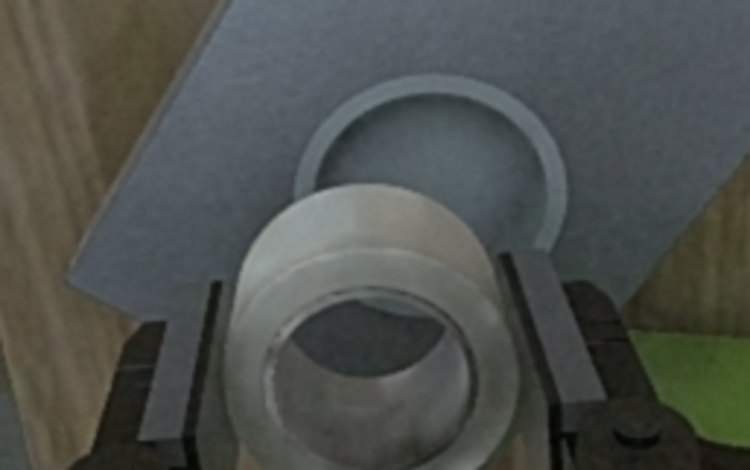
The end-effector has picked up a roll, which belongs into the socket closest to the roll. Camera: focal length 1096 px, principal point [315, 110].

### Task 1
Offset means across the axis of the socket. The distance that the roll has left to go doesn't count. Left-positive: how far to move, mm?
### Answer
-11.7 mm
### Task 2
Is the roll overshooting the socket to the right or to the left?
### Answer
left
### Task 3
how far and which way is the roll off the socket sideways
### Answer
11.7 mm left
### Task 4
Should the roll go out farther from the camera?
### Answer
No
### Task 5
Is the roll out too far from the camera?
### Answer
Yes
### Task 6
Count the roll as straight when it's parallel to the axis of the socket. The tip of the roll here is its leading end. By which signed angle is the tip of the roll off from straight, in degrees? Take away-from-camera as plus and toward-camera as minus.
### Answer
+4°
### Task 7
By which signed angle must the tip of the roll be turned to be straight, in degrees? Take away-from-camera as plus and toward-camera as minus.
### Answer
-4°
